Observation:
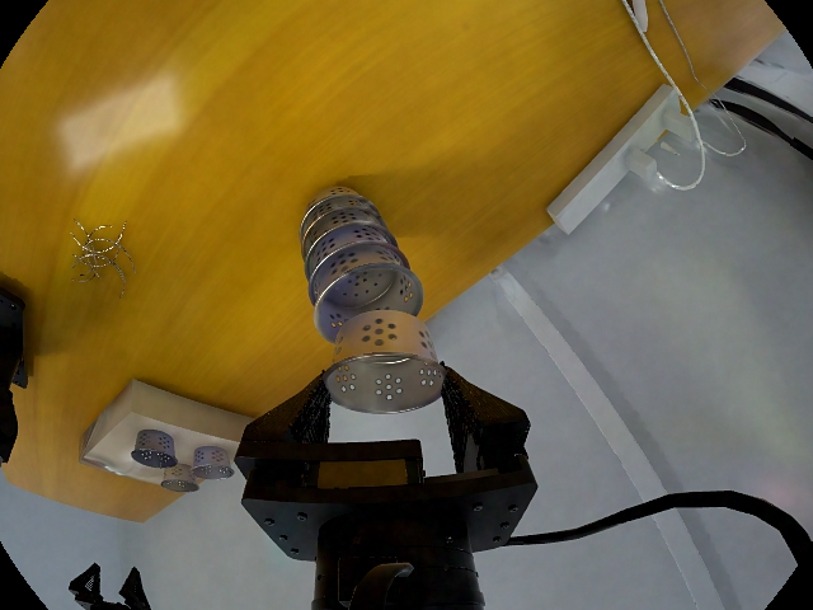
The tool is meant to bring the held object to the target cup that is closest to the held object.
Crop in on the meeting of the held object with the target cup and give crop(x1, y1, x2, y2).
crop(270, 210, 480, 420)
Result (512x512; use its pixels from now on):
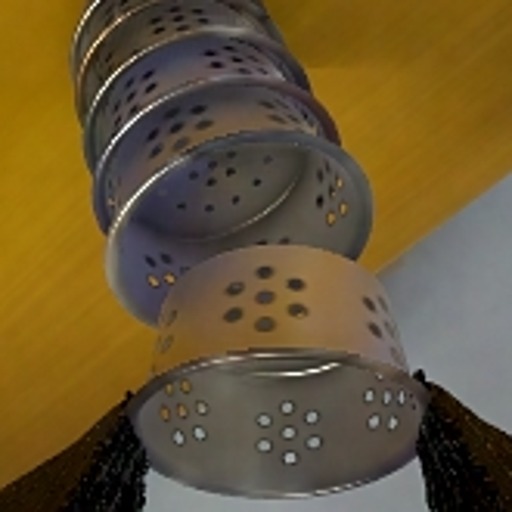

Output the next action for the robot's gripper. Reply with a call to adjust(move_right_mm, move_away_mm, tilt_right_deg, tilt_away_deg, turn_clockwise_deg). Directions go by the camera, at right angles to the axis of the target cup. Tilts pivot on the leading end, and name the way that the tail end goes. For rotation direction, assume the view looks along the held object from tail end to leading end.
adjust(-1.2, -10.8, 16, 1, 0)
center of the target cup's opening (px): (245, 246)
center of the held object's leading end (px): (276, 315)
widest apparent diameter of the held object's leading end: 227 px
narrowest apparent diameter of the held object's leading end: 135 px
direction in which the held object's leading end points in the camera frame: [-0.07, -0.74, 0.67]
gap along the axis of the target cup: 17 mm
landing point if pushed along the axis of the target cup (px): (258, 270)
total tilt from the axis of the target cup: 15.9°
